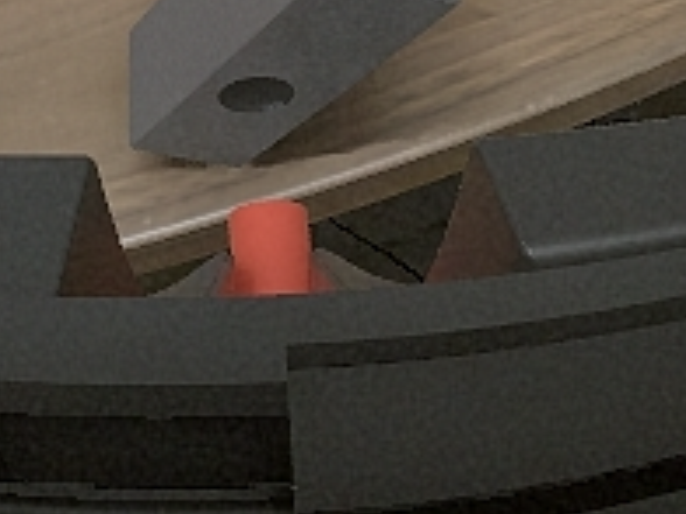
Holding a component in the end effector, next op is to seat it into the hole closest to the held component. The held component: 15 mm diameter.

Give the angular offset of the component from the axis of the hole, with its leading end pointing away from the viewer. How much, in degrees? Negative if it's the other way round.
0
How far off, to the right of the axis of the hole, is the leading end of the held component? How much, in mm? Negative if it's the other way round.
0.0
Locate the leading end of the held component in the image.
(267, 212)
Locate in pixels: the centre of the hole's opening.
(256, 95)
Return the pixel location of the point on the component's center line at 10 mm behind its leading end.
(271, 261)
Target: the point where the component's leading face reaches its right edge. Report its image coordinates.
(306, 209)
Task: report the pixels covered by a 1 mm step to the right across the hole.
4.8
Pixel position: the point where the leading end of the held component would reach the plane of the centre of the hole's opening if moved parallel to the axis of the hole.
(256, 93)
